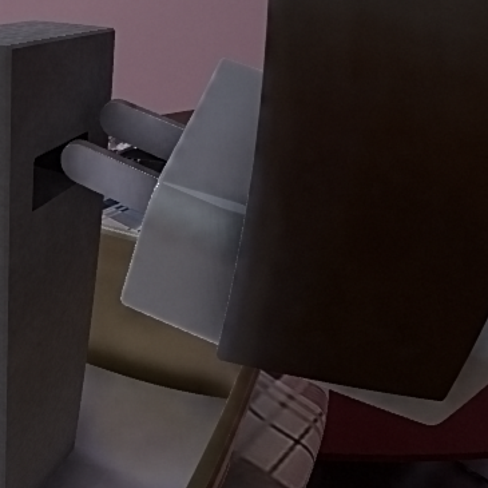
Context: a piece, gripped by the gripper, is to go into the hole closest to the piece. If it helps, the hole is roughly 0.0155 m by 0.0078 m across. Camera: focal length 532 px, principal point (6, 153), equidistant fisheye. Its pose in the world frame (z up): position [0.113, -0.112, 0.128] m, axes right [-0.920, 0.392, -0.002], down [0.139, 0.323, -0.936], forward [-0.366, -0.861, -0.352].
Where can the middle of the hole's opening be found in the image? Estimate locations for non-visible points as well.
(62, 169)
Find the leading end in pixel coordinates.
(82, 132)
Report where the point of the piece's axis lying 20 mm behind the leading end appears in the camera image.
(214, 181)
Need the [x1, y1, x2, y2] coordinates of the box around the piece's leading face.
[57, 94, 103, 173]
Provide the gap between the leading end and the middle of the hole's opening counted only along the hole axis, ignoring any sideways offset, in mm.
2 mm
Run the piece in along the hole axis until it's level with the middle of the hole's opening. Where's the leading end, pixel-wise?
(69, 129)
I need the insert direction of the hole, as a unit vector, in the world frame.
[0.52, -0.86, 0.00]
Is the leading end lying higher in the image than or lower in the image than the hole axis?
Higher
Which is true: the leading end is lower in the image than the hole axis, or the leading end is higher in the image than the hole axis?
Higher
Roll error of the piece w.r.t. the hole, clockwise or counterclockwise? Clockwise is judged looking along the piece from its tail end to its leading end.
Counterclockwise
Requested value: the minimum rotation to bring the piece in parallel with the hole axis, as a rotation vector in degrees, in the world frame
[9, 5, -6]
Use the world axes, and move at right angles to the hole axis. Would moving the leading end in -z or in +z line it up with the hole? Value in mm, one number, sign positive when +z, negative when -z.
-6
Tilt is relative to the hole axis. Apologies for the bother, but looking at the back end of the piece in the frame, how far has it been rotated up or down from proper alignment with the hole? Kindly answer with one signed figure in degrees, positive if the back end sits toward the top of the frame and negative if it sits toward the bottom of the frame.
-7°
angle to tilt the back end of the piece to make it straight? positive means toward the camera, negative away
+10°
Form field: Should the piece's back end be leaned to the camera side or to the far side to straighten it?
The back end should be leaned 10° to the camera side.
